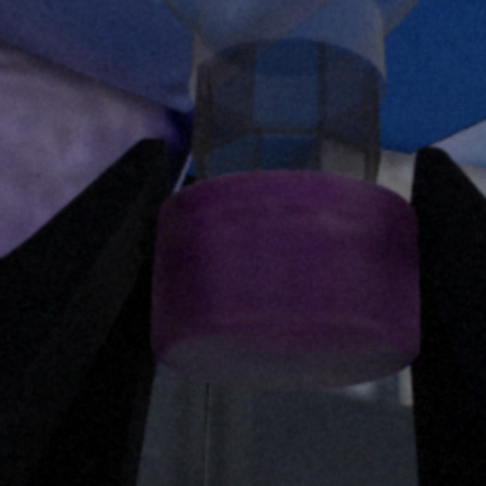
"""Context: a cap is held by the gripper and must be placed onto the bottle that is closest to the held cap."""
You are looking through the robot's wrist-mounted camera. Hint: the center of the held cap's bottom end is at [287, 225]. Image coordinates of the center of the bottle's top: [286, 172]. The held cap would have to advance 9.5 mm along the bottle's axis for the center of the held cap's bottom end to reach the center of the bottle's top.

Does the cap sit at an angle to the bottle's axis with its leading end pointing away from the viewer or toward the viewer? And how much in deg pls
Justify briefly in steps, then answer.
If it were straight, the cap would be seen about 67° from end-on
It's seen about 67° from end-on
Its back end leans 67 - 67 = 0°
Answer: 0 degrees
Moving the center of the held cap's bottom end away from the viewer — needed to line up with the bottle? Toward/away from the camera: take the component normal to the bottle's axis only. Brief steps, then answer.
Leading end at [287, 225], bottle at [286, 172]
Gap along the axis ≈ 9.5 mm
Pushed straight on, it lands at [288, 153]
Its miss has a component of 18.6 px toward the viewer
Scale that way ≈ 3.6 px/mm
Offset = 18.6 / 3.6 = 5.2 mm
Answer: yes
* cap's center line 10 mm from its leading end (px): [285, 304]
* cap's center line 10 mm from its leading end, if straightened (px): [285, 304]
